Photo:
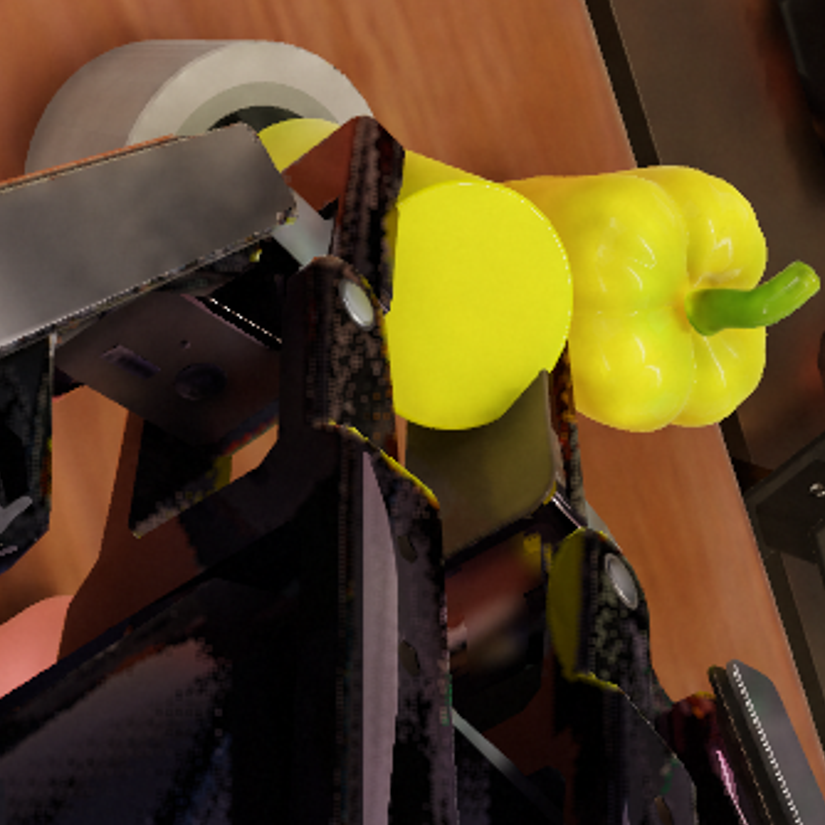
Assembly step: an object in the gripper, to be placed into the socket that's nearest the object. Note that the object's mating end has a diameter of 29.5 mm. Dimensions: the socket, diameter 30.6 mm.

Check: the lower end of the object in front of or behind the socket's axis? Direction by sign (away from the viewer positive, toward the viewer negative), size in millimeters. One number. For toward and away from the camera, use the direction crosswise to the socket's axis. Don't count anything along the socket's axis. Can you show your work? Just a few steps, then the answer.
Leading end at [302, 212], socket at [261, 201]
Gap along the axis ≈ 7.6 mm
Pushed straight in, it lands at [278, 207]
Its miss has a component of 17.2 px away from the viewer
Scale that way ≈ 5.36 px/mm
Offset = 17.2 / 5.36 = 3.2 mm
So: 3.2
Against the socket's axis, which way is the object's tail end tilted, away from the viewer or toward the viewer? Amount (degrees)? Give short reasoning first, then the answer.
Leading end at [302, 212]
50 mm back along its center line: [434, 286]
If it were straight, that would be at [509, 254]
The difference has a component of 61.7 px toward the viewer
At about 6.36 px/mm, that's 61.7 / 6.36 = 9.7 mm
Its tail end leans asin(9.7 / 50) = 11° that way, so its leading end points away from the viewer
So: Toward, 11°
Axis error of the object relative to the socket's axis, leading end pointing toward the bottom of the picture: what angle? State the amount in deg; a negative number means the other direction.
-6
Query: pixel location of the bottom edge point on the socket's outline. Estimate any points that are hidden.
[242, 298]
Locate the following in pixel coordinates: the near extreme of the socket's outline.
[178, 184]
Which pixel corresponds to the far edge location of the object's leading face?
[387, 231]
